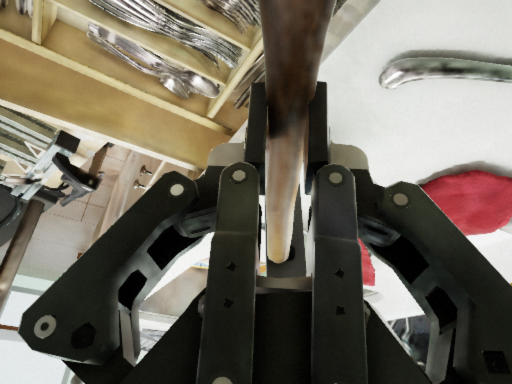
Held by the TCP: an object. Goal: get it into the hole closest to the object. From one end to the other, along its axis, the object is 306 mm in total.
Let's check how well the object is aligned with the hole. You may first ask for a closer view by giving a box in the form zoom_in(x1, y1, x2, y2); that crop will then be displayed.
zoom_in(230, 180, 330, 280)
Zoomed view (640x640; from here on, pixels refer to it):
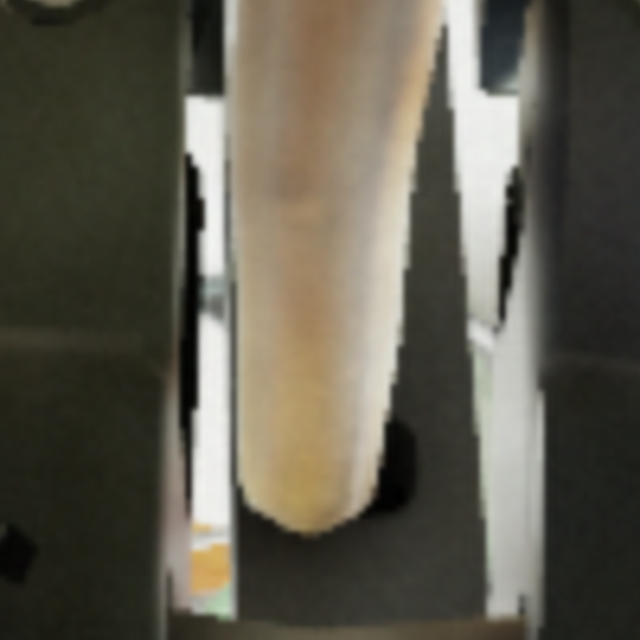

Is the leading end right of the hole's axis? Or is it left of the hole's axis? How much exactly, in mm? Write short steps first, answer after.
Leading end at [308, 480], hole at [347, 462]
Gap along the axis ≈ 0.3 mm
Pushed straight in, it lands at [308, 481]
Its miss has a component of 37.1 px left
Scale that way ≈ 8.33 px/mm
Offset = 37.1 / 8.33 = 4.5 mm
So: Left, 4.5 mm

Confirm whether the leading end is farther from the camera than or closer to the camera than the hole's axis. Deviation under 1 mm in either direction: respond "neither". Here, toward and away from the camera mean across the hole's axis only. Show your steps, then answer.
Leading end at [308, 480], hole at [347, 462]
Gap along the axis ≈ 0.3 mm
Pushed straight in, it lands at [308, 481]
Its miss has a component of 23.7 px closer to the camera
Scale that way ≈ 7.85 px/mm
Offset = 23.7 / 7.85 = 3.0 mm
So: Closer

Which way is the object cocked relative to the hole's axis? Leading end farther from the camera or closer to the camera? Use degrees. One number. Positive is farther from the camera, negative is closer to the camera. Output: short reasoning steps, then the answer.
If it were straight, the object would be seen about 21° from end-on
It's seen about 19° from end-on
Its tail end leans 21 - 19 = 2° closer to the camera, so its leading end points farther from the camera
So: 2
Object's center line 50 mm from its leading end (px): [319, 315]
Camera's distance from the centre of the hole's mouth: 29.2 cm
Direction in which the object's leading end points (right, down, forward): [0.03, 0.48, 0.87]
